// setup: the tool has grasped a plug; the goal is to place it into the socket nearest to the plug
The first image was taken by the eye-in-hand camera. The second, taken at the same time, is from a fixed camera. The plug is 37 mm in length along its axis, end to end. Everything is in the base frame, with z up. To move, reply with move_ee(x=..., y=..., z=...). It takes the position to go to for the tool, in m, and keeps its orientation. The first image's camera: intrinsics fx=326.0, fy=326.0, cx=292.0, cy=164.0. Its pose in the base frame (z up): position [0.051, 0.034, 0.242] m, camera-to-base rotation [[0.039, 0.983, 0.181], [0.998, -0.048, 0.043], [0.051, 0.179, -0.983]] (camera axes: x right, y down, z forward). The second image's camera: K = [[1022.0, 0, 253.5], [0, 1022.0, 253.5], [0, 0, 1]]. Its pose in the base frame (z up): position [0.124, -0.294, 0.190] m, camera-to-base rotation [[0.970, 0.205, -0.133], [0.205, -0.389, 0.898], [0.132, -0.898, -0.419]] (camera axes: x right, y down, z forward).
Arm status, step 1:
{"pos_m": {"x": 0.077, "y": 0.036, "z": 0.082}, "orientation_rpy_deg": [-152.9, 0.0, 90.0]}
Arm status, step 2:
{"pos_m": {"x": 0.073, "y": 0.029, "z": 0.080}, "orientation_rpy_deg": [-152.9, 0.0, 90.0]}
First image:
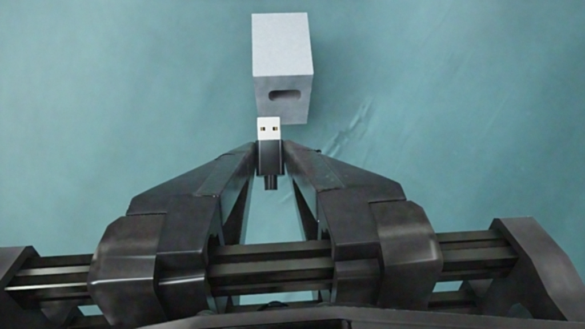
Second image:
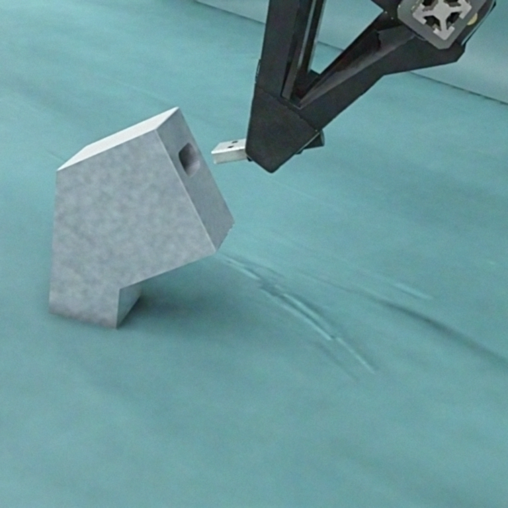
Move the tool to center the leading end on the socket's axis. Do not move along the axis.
move_ee(x=0.073, y=0.038, z=0.080)
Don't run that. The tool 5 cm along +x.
move_ee(x=0.123, y=0.029, z=0.080)
